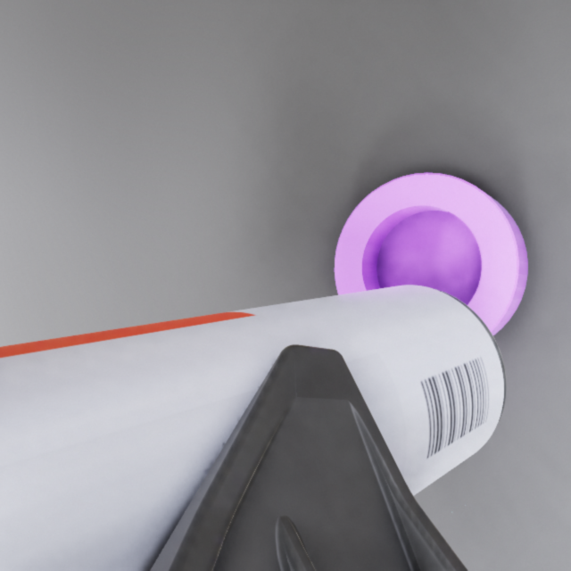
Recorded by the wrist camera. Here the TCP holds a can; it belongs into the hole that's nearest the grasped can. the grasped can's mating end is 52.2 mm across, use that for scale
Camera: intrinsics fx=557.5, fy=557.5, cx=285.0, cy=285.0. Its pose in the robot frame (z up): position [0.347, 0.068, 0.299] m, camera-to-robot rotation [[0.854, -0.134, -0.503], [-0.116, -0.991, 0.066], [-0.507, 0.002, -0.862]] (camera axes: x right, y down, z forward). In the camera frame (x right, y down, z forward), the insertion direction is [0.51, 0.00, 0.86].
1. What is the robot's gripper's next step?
Tilt the can's back end 13° right and 4° toward the top of the picture, pivoting on its leading end. Move the can 25 mm left and 34 mm toward the top of the picture. Then push it straight in.
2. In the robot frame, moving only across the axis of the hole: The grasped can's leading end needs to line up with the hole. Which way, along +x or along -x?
-x
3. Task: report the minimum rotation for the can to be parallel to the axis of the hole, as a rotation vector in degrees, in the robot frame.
[-3, 13, 0]
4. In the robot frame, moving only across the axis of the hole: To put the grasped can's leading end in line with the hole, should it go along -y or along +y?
+y
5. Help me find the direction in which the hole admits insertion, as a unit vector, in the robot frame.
[0.00, 0.00, -1.00]
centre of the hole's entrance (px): [418, 266]
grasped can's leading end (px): [420, 372]
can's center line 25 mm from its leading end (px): [372, 391]
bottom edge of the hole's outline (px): [418, 327]
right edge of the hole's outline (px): [481, 265]
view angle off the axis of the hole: 17°
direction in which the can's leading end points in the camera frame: [0.68, -0.08, 0.73]
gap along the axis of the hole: 81 mm
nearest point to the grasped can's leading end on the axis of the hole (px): [341, 259]
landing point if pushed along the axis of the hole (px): [478, 346]
